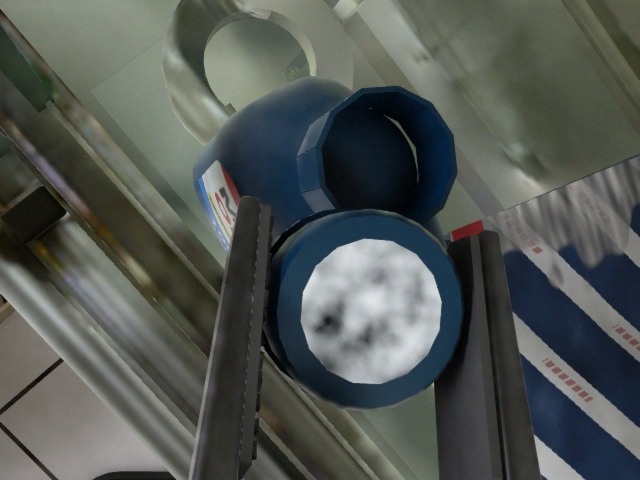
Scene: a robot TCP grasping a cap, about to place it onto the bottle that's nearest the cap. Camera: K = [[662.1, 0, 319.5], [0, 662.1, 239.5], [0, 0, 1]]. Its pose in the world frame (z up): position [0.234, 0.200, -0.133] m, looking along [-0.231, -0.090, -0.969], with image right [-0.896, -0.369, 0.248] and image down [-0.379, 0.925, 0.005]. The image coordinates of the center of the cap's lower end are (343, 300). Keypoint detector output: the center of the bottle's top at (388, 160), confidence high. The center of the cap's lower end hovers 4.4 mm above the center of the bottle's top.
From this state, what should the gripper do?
Swing the cap's back end 3.4° away from the viewer, pivoting on its leading end. Shift the cap 32.3 mm toward the top of the picture and 13.8 mm away from the viewer. Then push it straight on.
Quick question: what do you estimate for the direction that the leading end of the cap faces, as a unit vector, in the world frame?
[-0.06, -0.01, -1.00]
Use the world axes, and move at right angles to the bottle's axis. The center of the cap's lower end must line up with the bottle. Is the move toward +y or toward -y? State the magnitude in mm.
35.1 mm -y
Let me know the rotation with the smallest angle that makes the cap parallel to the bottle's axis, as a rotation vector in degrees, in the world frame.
[1, -3, 0]
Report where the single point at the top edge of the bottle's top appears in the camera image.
(386, 85)
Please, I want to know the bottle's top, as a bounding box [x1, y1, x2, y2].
[316, 85, 457, 234]
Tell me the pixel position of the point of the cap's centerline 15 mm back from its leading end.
(359, 306)
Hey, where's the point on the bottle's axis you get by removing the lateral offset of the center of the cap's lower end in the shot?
(395, 158)
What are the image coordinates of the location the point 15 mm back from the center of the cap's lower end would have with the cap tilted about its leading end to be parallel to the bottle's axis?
(363, 307)
